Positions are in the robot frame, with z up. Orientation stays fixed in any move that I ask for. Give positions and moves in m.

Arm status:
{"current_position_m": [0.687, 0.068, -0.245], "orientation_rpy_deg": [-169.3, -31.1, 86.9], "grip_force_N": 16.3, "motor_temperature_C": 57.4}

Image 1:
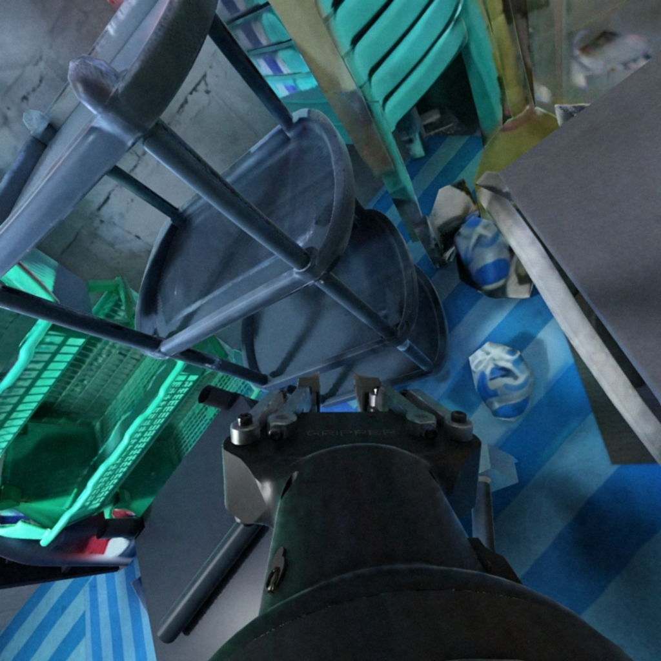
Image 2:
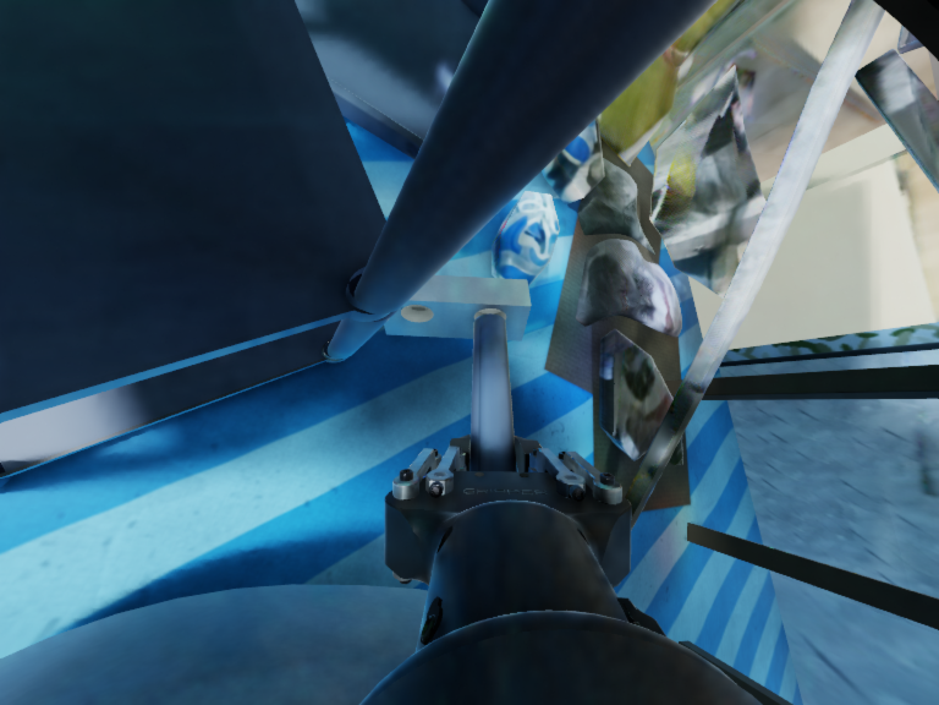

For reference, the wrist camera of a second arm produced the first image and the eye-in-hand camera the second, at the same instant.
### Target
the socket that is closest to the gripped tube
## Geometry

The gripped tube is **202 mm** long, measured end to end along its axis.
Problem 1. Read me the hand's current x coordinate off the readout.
0.687 m
